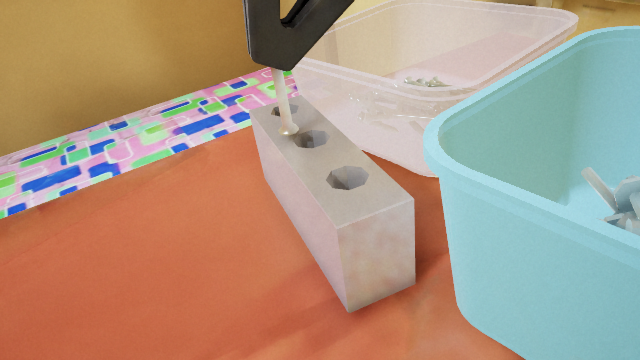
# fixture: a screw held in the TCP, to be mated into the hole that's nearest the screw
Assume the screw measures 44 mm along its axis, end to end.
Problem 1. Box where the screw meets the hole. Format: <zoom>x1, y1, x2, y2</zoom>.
<zoom>230, 20, 360, 150</zoom>
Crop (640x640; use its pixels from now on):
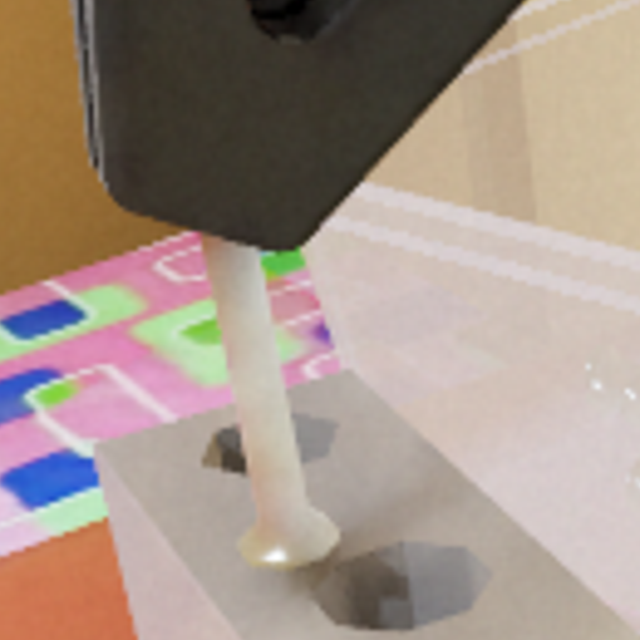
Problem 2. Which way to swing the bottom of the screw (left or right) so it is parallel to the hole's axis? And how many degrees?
0 deg
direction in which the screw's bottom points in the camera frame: [0.14, 0.82, 0.56]
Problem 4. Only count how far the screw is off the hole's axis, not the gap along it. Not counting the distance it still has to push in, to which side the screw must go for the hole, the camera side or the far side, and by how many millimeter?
To the camera side, 4.4 mm.
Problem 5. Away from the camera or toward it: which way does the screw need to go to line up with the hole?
toward
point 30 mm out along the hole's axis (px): [342, 212]
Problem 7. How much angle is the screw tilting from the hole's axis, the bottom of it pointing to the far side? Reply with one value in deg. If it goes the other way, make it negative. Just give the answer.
0
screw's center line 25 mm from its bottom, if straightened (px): [233, 250]
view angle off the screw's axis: 63 deg
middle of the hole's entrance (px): [402, 585]
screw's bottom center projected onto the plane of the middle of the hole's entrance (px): [296, 576]
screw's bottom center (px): [291, 554]
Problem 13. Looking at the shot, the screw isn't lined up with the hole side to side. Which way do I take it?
Right
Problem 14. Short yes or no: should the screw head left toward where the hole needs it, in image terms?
No
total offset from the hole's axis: 9.2 mm
